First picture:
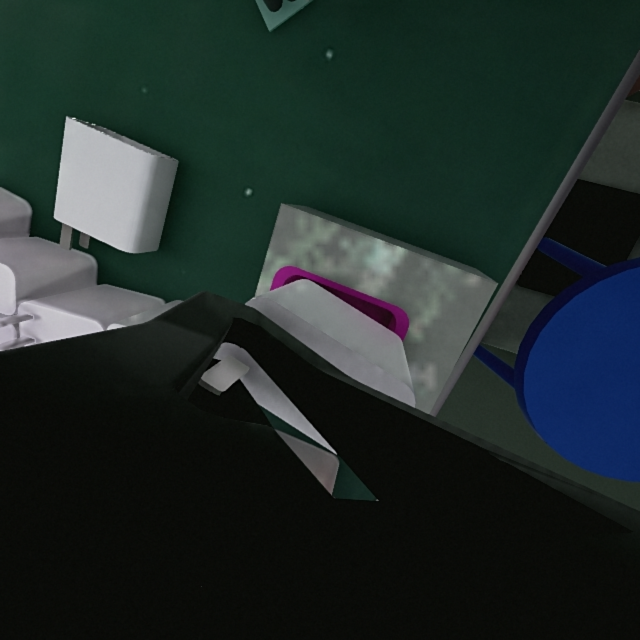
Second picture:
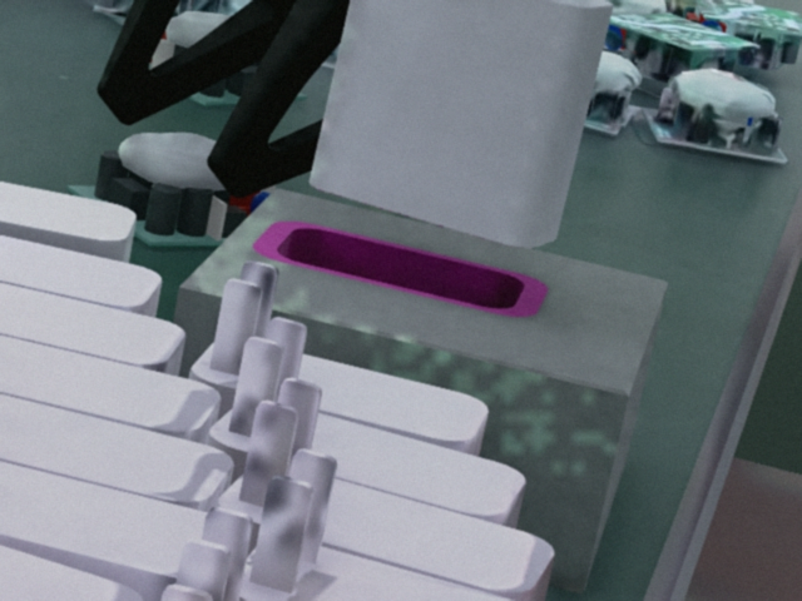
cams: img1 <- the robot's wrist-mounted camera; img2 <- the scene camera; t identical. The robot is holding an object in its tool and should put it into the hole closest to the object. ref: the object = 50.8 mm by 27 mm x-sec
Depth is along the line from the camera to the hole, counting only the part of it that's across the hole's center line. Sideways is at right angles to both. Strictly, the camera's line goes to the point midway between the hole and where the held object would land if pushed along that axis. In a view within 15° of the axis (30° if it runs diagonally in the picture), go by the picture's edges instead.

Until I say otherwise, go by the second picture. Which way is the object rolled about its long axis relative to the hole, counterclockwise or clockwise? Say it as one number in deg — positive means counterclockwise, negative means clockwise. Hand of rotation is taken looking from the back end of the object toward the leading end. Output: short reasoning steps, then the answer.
Across its leading end, its midline runs from (323, 179) to (544, 244)
Matched to the hole, that would run from (316, 182) to (549, 241)
So it's rolled about 11° clockwise
Answer: -11

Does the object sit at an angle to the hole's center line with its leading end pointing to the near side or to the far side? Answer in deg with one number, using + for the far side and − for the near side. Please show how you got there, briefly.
Leading end at (432, 211)
30 mm back along its center line: (465, 73)
If it were straight, that would be at (460, 74)
The difference has a component of 2.7 px to the far side
At about 1.03 px/mm, that's 2.7 / 1.03 = 2.6 mm
Its back end leans asin(2.6 / 30) = 5° that way, so its leading end points to the near side
Answer: -5

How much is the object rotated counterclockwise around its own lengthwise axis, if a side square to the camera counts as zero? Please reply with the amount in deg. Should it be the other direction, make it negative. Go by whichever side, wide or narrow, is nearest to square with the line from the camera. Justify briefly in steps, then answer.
Across its leading end, its midline runs from (323, 179) to (544, 244)
Square to the camera, that would run from (314, 184) to (550, 239)
So it's rolled about 17° clockwise
Answer: -17

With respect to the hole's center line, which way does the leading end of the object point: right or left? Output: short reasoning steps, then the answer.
Leading end at (432, 211)
30 mm back along its center line: (465, 73)
If it were straight, that would be at (460, 74)
The difference has a component of 4.1 px right
At about 4.82 px/mm, that's 4.1 / 4.82 = 0.9 mm
Its back end leans asin(0.9 / 30) = 2° that way, so its leading end points left
Answer: left
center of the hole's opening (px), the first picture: (332, 321)
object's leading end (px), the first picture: (335, 335)
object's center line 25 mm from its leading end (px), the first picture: (326, 354)
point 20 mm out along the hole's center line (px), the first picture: (323, 336)
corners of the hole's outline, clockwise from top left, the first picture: (287, 270), (401, 314), (376, 371), (269, 327)
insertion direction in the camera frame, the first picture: [0.21, -0.27, 0.94]
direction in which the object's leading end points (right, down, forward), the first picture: [0.16, -0.20, 0.97]
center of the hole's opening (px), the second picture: (401, 267)
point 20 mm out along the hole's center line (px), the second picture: (420, 177)
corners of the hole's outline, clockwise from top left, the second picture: (298, 224), (528, 279), (510, 313), (270, 255)
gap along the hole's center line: 13.6 mm
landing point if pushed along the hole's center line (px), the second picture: (420, 272)
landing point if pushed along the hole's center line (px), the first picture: (341, 325)

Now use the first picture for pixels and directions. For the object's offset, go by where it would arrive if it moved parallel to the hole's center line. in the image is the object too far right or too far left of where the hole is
too far right

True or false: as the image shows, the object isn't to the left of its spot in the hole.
True
